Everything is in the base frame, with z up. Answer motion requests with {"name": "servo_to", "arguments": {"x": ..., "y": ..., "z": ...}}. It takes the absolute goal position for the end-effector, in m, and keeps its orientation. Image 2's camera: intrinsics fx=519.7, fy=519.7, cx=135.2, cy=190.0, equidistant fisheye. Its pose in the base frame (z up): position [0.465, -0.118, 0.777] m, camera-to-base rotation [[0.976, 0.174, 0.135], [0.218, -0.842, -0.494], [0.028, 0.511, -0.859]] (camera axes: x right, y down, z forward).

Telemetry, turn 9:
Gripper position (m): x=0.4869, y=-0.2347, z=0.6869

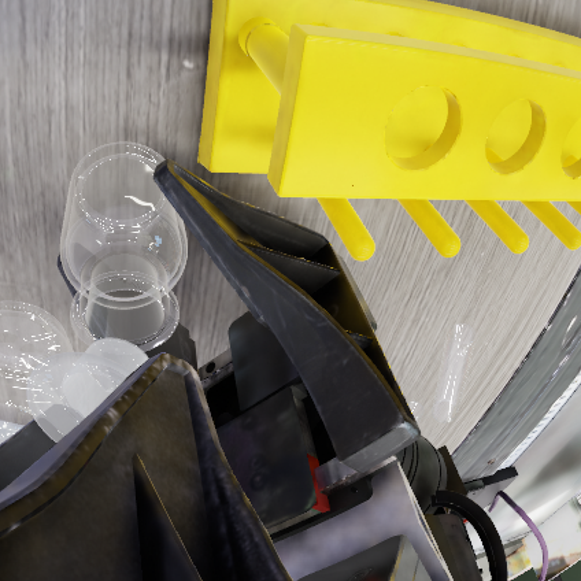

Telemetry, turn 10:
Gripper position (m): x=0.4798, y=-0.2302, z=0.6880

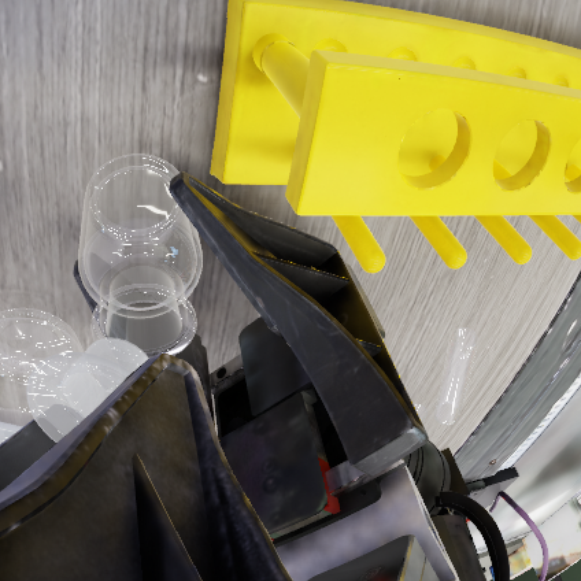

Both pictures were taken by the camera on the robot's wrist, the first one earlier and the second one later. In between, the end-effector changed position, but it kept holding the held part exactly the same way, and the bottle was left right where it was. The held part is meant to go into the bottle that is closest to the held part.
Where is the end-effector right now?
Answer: x=0.4798, y=-0.2302, z=0.6880
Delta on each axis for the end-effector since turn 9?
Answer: x=-0.0071, y=0.0045, z=0.0011
